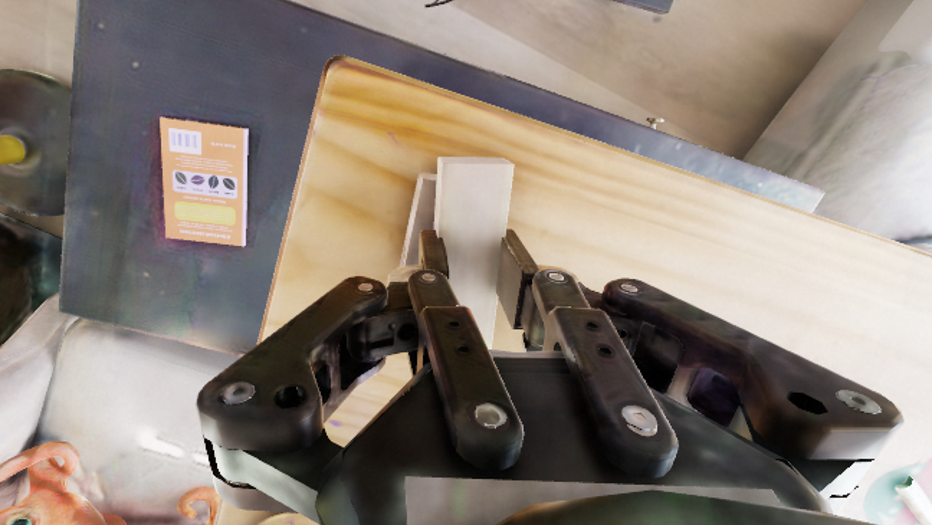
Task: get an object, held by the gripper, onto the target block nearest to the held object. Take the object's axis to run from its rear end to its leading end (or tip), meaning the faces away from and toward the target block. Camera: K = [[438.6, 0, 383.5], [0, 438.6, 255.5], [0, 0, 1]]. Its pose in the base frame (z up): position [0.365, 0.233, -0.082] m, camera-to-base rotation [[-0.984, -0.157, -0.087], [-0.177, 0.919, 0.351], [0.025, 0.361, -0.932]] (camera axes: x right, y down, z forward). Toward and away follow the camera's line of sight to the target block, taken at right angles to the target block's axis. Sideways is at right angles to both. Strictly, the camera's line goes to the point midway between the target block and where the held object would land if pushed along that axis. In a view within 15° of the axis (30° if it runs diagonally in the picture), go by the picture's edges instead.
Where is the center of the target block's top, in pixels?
(433, 272)
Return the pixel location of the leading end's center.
(462, 251)
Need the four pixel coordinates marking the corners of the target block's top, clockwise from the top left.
(422, 177), (486, 188), (442, 354), (386, 346)
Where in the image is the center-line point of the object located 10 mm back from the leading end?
(466, 260)
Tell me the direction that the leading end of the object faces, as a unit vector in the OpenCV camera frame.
[0.01, -0.36, 0.93]
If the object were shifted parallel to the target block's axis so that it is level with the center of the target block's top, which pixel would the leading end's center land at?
(462, 250)
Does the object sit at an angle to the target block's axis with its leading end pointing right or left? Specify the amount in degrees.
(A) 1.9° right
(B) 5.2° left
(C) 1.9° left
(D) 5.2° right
A
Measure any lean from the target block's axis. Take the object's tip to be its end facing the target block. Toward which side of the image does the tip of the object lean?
Right
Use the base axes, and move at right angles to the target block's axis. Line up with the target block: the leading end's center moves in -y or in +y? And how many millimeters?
+y, 11.6 mm
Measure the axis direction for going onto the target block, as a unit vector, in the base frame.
[0.00, 0.00, -1.00]
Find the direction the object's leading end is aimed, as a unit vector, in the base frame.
[-0.03, -0.01, -1.00]
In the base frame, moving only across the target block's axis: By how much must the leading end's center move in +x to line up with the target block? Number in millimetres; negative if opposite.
9.5
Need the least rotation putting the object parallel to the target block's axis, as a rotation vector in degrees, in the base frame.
[0, -2, 0]
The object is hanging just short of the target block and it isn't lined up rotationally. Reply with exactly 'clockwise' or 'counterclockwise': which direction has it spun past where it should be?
counterclockwise
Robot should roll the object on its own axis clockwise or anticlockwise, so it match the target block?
clockwise
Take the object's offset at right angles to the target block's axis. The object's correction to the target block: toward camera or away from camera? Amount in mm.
Away from camera, 4.2 mm.
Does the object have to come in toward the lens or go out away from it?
out
